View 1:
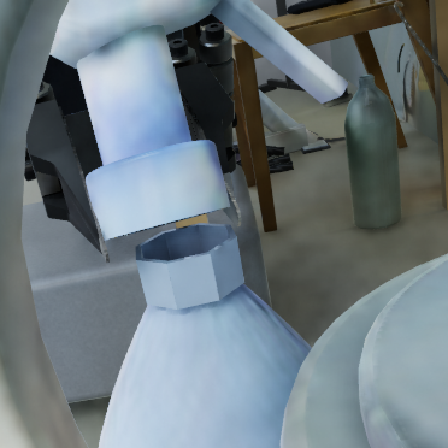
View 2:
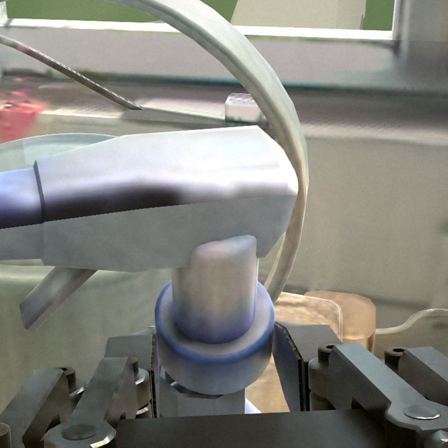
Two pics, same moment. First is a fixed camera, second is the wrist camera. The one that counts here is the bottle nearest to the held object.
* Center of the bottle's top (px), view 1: [184, 242]
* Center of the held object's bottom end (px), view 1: [165, 224]
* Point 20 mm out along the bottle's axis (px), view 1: [167, 163]
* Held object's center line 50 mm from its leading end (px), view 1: [111, 12]
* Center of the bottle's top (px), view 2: [201, 367]
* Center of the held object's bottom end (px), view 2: [214, 343]
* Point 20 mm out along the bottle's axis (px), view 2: [200, 309]
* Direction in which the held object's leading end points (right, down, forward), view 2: [0.04, 0.72, 0.69]
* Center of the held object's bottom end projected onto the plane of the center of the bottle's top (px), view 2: [214, 361]
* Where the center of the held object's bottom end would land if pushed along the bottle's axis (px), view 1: [171, 248]
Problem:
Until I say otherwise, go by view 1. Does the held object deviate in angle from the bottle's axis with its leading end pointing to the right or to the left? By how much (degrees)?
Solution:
Right, 1.7°
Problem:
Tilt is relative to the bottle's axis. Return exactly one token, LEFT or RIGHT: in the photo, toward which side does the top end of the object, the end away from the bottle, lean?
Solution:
LEFT
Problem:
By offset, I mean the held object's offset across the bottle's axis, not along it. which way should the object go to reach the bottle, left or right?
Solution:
right
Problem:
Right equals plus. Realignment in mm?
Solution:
3.5 mm
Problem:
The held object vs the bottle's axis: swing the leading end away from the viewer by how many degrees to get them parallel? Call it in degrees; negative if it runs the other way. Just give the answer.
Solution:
17.4
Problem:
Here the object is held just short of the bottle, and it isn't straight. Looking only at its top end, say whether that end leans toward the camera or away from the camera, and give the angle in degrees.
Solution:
Away from the camera, 17.4°
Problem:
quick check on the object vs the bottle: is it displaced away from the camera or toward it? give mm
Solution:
toward the camera, 2.7 mm
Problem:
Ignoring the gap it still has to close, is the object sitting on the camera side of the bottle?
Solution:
Yes
